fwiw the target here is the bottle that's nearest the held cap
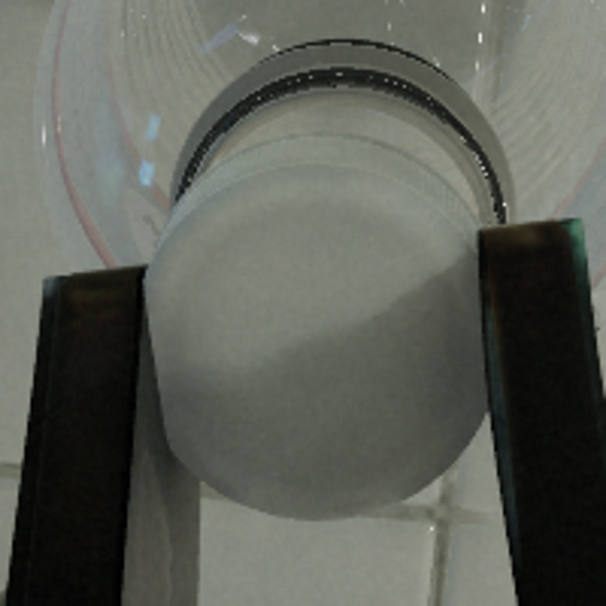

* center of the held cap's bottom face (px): (323, 302)
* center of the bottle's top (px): (337, 250)
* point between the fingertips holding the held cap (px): (326, 345)
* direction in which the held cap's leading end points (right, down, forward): [0.03, -0.19, 0.98]
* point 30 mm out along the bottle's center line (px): (321, 373)

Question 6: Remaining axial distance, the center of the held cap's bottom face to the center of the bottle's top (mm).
Can't tell exactly when looking along the axis: about 0 to 13 mm. A look from the side would help.
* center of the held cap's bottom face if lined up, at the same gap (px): (335, 263)
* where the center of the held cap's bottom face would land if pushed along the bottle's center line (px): (325, 288)

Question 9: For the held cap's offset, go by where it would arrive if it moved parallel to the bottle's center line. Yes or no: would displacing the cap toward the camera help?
Yes

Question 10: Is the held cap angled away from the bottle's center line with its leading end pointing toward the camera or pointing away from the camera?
away
